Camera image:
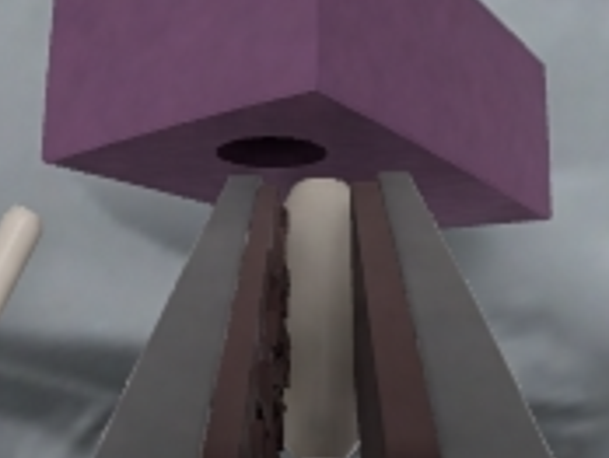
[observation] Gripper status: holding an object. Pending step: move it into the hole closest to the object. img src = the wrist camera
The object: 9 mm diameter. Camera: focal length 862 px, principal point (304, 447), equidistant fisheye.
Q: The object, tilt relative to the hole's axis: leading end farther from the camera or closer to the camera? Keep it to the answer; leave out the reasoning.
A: Farther
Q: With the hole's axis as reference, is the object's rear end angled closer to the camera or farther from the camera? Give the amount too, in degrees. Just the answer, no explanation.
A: 12 degrees closer
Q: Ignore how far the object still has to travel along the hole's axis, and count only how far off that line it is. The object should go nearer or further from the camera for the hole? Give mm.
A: Further, 9.8 mm.
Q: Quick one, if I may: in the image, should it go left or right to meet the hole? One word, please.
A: left
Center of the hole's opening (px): (271, 153)
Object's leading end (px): (321, 186)
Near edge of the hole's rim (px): (270, 136)
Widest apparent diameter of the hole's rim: 114 px
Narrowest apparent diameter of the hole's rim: 32 px
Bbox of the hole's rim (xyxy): [214, 136, 328, 168]
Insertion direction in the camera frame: [0.01, -1.00, -0.05]
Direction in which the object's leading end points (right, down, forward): [0.01, -0.99, 0.15]
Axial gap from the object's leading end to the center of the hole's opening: 7.0 mm
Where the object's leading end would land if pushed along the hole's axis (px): (321, 130)
